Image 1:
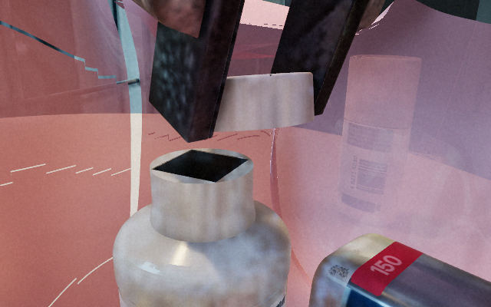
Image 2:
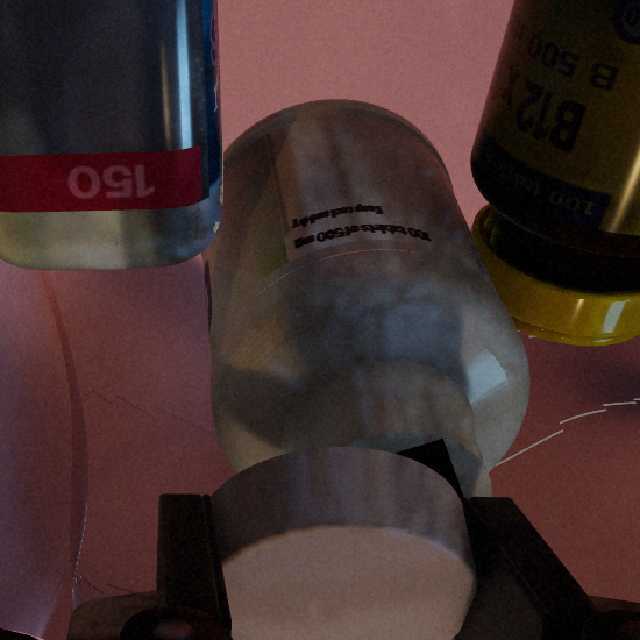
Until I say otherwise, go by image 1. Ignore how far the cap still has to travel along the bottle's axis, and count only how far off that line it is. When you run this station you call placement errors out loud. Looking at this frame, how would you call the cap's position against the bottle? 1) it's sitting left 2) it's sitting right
2
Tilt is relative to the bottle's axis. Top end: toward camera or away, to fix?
toward
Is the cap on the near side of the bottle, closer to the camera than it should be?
No
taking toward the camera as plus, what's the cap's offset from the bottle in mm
-3 mm
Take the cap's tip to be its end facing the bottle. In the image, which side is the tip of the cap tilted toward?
Right
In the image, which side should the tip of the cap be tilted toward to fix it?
Left
